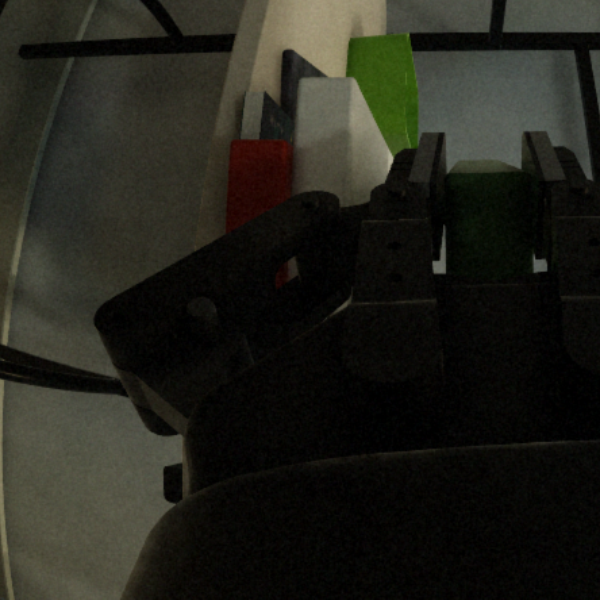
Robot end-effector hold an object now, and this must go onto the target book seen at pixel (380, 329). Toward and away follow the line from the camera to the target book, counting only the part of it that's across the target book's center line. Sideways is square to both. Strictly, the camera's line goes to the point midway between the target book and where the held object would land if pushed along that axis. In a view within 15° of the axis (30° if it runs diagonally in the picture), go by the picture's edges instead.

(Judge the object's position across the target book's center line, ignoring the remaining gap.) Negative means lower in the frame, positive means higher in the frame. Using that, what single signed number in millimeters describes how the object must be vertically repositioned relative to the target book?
+22.0 mm

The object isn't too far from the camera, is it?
No, it isn't.

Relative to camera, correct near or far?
Far
